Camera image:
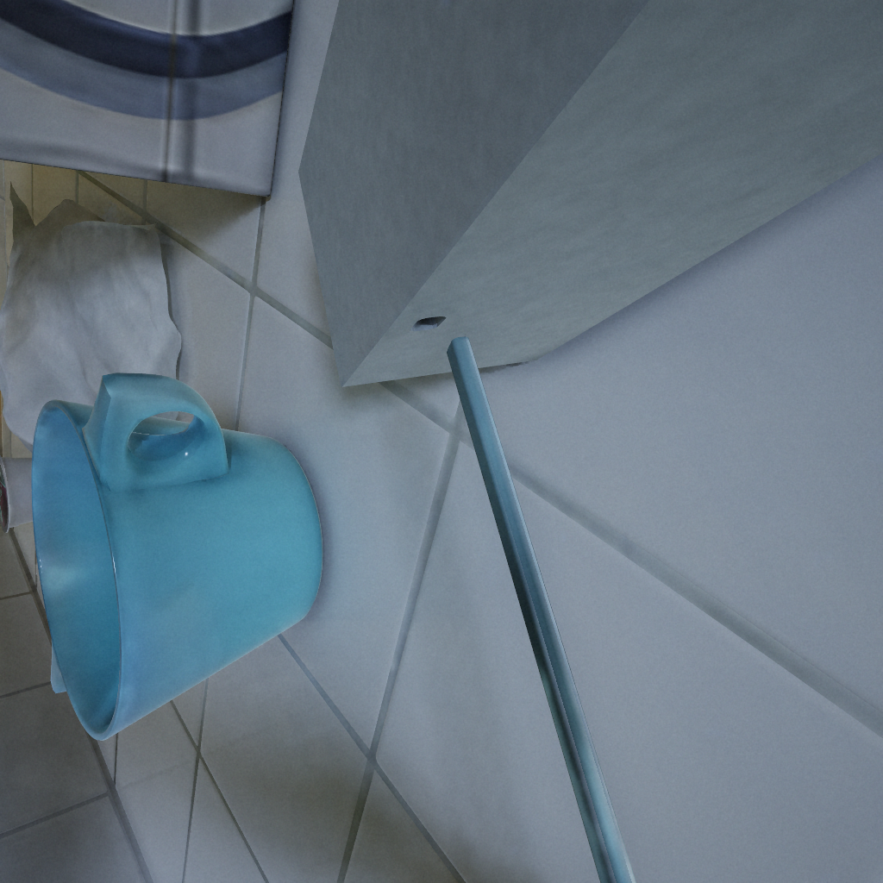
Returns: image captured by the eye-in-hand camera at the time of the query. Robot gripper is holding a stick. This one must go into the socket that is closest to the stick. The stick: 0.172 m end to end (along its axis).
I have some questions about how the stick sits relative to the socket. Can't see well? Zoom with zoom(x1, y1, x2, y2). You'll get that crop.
zoom(290, 250, 590, 550)
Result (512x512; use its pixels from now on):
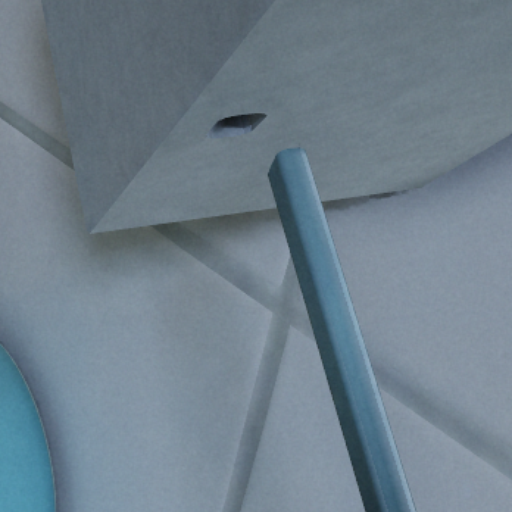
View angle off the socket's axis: 75.0°
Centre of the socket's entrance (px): (235,126)
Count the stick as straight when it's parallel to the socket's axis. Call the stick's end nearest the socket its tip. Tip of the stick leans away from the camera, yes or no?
Yes
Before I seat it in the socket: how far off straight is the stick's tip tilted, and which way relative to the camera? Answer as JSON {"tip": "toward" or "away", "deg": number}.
{"tip": "away", "deg": 16.8}
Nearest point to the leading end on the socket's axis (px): (246,180)
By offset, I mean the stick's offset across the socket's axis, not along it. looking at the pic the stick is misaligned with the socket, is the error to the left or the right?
to the right
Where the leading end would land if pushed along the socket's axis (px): (274,107)
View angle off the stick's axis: 60.6°
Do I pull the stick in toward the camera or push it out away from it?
Push it out away from the camera, 3.2 mm.
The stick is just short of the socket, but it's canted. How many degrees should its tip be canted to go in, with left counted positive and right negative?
-3.6°
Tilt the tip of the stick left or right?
Right
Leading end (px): (286,163)
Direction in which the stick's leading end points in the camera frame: [-0.24, -0.89, 0.38]
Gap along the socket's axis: 4.8 mm
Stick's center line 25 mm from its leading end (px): (372,451)
